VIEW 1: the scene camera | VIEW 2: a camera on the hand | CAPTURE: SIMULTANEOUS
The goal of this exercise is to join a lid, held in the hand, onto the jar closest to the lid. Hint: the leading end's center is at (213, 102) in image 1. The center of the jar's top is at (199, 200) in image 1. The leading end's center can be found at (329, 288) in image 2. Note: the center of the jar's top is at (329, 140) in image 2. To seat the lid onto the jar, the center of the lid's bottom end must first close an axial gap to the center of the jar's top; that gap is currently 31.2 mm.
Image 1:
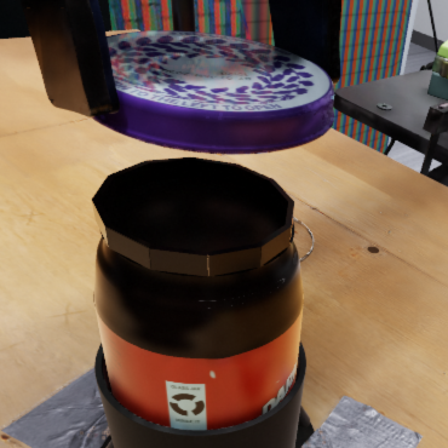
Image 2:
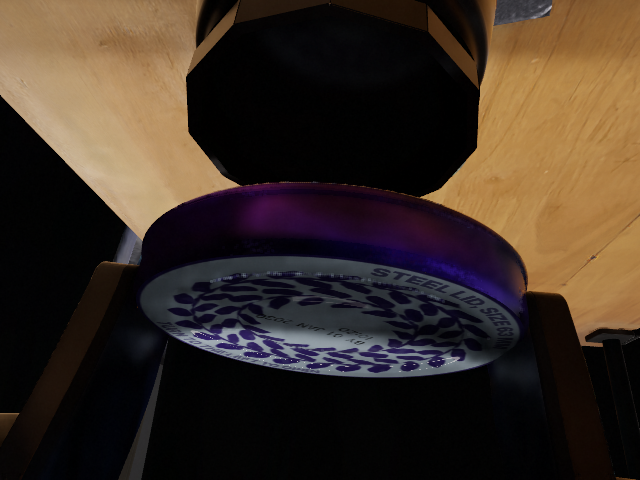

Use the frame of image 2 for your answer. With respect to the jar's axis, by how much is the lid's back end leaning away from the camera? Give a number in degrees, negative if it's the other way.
-1
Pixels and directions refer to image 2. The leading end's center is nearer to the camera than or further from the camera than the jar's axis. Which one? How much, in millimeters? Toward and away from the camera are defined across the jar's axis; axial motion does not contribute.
Further, 4.5 mm
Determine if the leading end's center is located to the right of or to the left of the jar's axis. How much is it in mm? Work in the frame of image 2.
Right, 2.6 mm
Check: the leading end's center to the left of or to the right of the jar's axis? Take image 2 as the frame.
Right
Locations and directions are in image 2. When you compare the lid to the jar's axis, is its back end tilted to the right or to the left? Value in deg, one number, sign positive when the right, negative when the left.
0
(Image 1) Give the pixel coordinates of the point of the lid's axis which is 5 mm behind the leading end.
(212, 83)
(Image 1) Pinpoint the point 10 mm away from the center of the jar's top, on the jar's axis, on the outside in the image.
(198, 170)
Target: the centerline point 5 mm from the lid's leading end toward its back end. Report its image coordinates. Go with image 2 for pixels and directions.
(327, 314)
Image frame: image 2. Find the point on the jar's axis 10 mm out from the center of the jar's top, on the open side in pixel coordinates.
(325, 179)
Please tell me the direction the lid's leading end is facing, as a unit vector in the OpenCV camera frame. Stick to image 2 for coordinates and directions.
[0.09, -0.87, 0.48]
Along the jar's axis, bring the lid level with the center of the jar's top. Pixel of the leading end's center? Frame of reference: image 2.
(340, 155)
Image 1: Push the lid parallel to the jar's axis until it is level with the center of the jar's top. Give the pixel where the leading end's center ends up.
(214, 205)
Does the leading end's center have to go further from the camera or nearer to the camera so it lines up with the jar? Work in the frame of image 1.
Further
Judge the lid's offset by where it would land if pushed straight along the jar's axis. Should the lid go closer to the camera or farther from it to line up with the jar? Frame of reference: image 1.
Farther
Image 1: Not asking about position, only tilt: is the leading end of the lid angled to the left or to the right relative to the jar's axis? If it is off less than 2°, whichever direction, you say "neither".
neither
